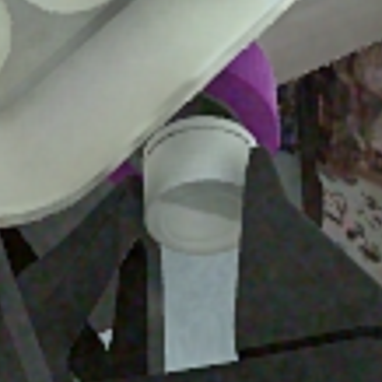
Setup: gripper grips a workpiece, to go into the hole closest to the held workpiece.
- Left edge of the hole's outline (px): [123, 137]
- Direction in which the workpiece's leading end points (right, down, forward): [-0.07, -0.65, 0.76]
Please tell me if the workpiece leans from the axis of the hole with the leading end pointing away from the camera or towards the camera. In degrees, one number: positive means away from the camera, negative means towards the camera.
-5
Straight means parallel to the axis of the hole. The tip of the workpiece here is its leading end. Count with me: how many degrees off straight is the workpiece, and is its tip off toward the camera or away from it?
5 degrees, toward the camera.
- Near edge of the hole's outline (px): [183, 92]
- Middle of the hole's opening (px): [182, 140]
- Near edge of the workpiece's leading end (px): [204, 116]
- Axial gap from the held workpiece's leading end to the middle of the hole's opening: 6.5 mm
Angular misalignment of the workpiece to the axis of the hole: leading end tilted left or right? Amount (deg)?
4 degrees left
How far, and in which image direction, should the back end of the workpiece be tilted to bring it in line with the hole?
4° to the left
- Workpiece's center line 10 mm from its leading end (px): [203, 192]
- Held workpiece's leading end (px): [201, 159]
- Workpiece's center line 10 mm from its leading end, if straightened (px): [200, 189]
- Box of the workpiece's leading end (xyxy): [143, 116, 258, 197]
